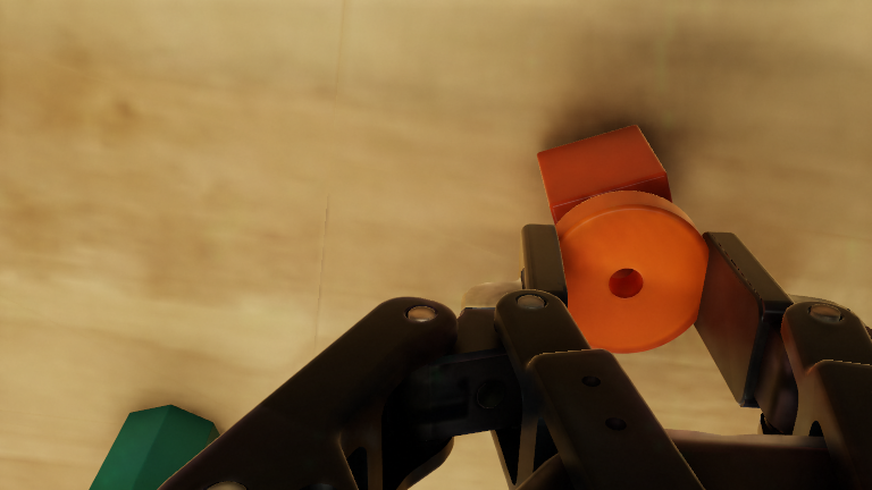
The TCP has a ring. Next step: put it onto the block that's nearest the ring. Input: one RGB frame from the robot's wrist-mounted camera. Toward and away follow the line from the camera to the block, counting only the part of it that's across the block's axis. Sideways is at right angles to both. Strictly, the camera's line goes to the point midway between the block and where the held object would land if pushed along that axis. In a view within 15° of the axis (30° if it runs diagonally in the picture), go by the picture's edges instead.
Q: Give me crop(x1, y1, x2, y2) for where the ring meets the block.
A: crop(460, 70, 750, 360)
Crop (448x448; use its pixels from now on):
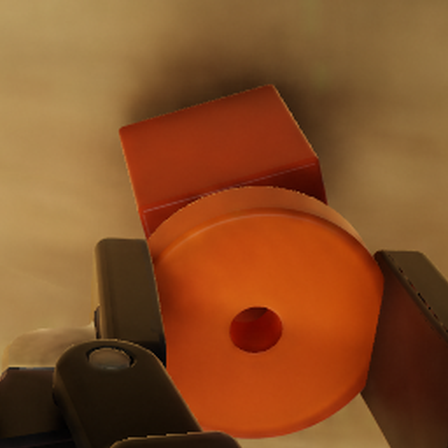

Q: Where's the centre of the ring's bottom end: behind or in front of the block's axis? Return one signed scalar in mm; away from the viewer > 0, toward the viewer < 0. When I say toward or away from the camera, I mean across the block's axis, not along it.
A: -1.7

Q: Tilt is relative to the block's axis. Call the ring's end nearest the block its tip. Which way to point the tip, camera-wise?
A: Toward the camera.

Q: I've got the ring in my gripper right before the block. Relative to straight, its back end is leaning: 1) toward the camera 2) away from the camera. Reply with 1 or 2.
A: 1

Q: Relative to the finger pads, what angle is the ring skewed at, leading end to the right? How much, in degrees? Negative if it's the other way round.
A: 0.3
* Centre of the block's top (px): (249, 274)
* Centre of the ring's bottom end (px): (248, 300)
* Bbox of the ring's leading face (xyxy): [124, 184, 374, 406]
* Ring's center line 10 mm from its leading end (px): (259, 331)
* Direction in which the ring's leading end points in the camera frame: [0.07, -0.41, 0.91]
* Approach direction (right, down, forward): [0.01, -0.50, 0.87]
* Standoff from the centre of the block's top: 9.3 mm
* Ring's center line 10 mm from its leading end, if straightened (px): (262, 337)
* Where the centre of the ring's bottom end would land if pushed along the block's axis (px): (235, 269)
